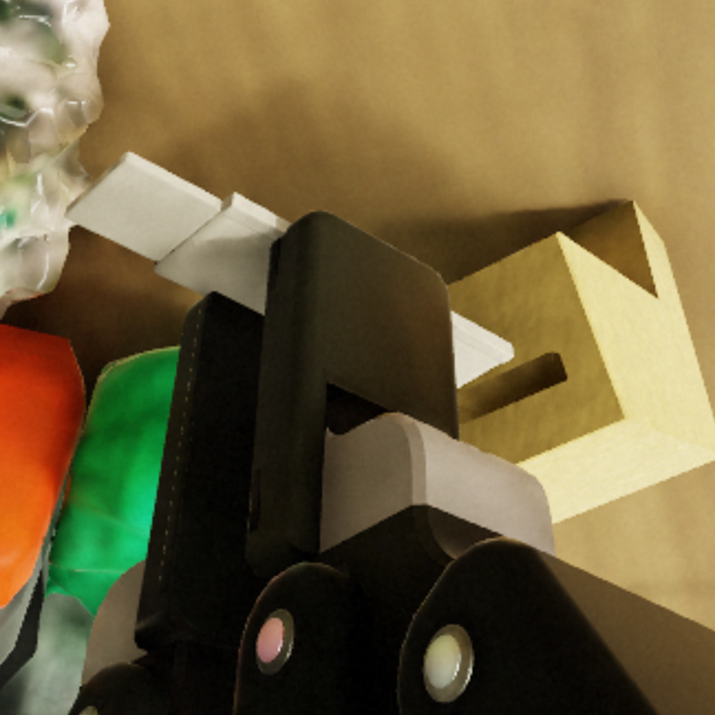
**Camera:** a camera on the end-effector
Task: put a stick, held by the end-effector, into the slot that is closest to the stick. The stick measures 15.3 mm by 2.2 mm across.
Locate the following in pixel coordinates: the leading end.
x=470, y=375
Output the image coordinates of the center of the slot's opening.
x=505, y=389
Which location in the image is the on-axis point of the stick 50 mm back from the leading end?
x=142, y=207
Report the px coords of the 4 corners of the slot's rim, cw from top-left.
x=446, y=398, x=557, y=348, x=568, y=379, x=454, y=429
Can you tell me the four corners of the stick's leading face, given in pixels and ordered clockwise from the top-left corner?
x=428, y=392, x=513, y=342, x=515, y=357, x=429, y=407
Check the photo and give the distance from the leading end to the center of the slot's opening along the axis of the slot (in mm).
7.5 mm
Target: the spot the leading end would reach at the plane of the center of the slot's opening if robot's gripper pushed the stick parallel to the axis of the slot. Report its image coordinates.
x=495, y=384
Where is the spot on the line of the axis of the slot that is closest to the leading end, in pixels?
x=480, y=380
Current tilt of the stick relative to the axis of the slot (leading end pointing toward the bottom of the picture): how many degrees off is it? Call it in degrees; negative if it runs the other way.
6
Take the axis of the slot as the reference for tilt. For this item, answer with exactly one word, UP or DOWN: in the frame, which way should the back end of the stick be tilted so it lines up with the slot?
DOWN
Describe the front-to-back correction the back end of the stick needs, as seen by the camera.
Leaning toward the camera
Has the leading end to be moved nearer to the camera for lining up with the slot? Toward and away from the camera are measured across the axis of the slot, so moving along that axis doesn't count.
Yes
